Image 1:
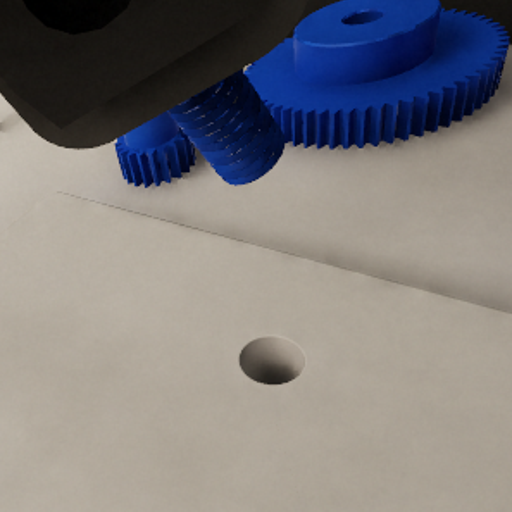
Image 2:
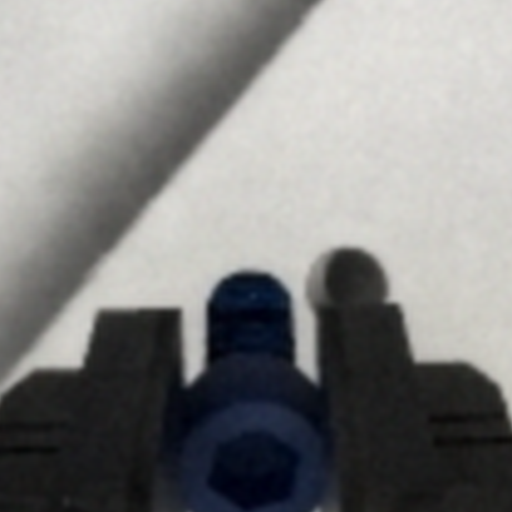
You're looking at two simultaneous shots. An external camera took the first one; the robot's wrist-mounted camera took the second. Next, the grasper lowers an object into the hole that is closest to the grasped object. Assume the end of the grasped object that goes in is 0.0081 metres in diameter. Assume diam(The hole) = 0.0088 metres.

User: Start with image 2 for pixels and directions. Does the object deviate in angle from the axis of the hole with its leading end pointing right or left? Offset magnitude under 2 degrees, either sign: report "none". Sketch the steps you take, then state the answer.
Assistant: Leading end at x=249, y=308
20 mm back along its center line: x=251, y=419
If it were straight, that would be at x=202, y=327
The difference has a component of 44.4 px right
At about 11.77 px/mm, that's 44.4 / 11.77 = 3.8 mm
Its tail end leans asin(3.8 / 20) = 11° that way, so its leading end points left
So: left

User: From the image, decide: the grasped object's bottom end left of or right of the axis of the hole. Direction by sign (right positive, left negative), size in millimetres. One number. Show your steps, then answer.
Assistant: Leading end at x=249, y=308, hole at x=345, y=287
Gap along the axis ≈ 32.8 mm
Pushed straight in, it lands at x=306, y=284
Its miss has a component of 38.8 px left
Scale that way ≈ 8.97 px/mm
Offset = 38.8 / 8.97 = 4.3 mm
So: -4.3

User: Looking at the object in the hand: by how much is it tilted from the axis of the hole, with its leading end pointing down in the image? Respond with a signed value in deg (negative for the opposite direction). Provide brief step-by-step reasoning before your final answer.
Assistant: Leading end at x=249, y=308
20 mm back along its center line: x=251, y=419
If it were straight, that would be at x=202, y=327
The difference has a component of 93.5 px down in the image
At about 12.26 px/mm, that's 93.5 / 12.26 = 7.6 mm
Its tail end leans asin(7.6 / 20) = 22° that way, so its leading end points up in the image
So: -22

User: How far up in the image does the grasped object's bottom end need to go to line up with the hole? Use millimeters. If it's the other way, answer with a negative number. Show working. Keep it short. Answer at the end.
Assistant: Leading end at x=249, y=308, hole at x=345, y=287
Gap along the axis ≈ 32.8 mm
Pushed straight in, it lands at x=306, y=284
Its miss has a component of 3.2 px up in the image
Scale that way ≈ 9.23 px/mm
Offset = 3.2 / 9.23 = 0.3 mm
So: -0.3
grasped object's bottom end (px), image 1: x=250, y=155
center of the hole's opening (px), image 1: x=271, y=359
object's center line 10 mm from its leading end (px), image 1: x=209, y=98
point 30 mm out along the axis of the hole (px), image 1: x=257, y=196
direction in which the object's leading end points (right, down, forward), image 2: [-0.02, -0.32, 0.95]
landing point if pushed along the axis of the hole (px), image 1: x=267, y=337
